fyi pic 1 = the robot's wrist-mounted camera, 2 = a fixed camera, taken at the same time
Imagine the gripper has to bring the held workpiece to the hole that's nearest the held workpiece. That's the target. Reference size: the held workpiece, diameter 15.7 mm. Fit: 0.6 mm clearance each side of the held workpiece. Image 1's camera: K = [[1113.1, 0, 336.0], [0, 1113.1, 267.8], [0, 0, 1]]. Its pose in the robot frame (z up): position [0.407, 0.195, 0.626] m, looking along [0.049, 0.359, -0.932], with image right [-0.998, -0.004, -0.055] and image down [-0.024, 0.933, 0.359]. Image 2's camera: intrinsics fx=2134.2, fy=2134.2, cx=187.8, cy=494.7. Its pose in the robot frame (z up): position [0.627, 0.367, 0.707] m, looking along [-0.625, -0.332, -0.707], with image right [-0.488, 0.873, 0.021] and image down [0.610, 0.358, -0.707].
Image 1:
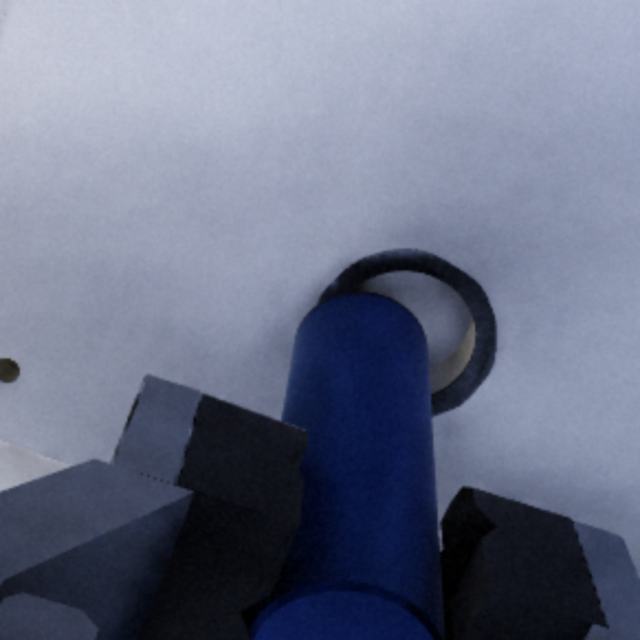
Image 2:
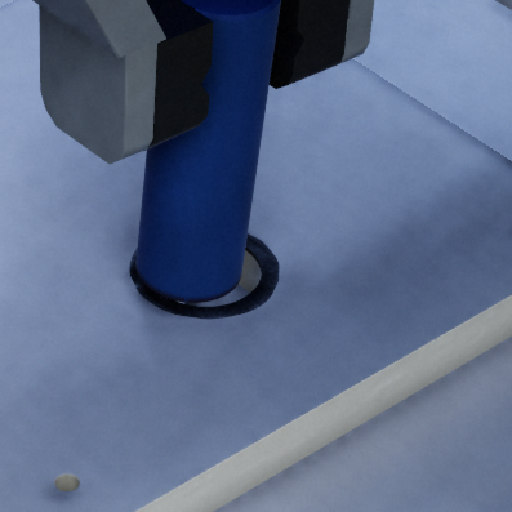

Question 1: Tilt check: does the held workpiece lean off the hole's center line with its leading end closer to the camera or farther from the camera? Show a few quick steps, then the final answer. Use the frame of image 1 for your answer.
If it were straight, the held workpiece would be seen about 25° from end-on
It's seen about 30° from end-on
Its tail end leans 30 - 25 = 5° farther from the camera, so its leading end points closer to the camera
Final answer: Closer
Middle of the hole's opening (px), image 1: (403,337)
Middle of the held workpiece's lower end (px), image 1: (360,349)
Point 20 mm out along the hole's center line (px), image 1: (404,419)
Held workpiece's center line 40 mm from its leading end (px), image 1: (348,583)
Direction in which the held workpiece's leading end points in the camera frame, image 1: [0.04, -0.43, 0.90]
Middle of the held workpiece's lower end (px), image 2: (188,269)
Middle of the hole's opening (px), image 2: (204,269)
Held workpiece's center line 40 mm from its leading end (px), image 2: (216,41)
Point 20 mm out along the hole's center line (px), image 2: (208,160)
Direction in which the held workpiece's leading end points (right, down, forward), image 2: [-0.09, 0.68, 0.72]
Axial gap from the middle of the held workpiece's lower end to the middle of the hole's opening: 3.5 mm
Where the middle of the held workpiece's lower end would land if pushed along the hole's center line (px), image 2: (188,288)
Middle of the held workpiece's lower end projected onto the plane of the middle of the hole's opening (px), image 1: (361,336)

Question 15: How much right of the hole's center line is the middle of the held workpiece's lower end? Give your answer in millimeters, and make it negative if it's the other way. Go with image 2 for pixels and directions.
-2.3
